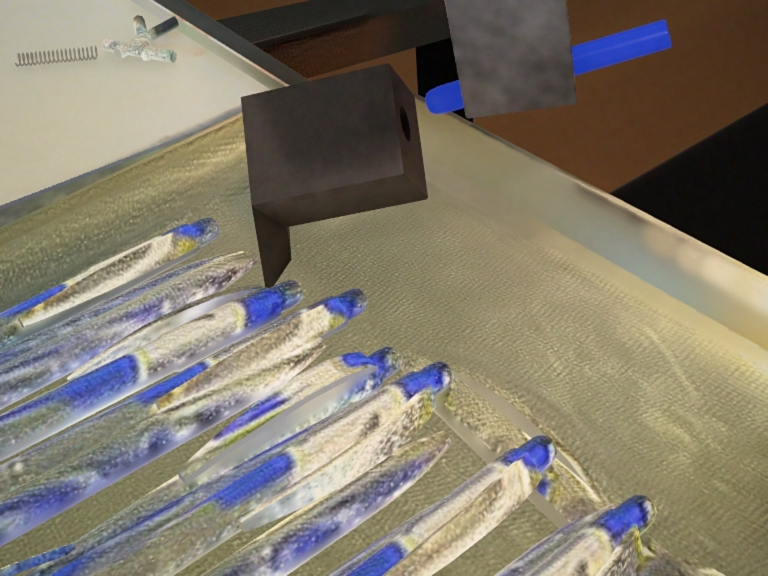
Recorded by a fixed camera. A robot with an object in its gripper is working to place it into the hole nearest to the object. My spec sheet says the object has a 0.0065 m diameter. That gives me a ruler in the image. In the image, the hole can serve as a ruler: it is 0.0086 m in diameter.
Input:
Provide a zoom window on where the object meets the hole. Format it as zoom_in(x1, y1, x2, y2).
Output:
zoom_in(380, 60, 480, 160)
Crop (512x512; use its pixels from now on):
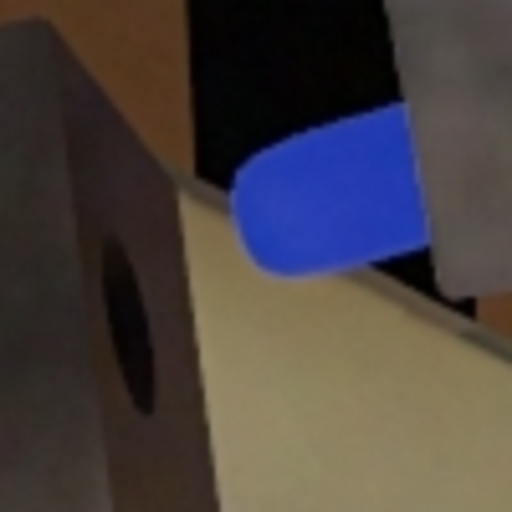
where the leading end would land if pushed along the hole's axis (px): (115, 252)
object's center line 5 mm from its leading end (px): (347, 194)
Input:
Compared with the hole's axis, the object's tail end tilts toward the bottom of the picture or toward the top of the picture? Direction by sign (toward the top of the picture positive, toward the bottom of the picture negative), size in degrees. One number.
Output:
3.8
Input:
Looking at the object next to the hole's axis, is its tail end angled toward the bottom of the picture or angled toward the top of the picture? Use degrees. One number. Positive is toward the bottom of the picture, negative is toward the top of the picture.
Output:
-3.8
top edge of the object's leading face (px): (225, 162)
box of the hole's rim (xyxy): [101, 231, 155, 418]
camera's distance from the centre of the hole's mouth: 27.9 cm
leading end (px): (242, 224)
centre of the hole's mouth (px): (129, 325)
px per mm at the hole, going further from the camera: 4.5
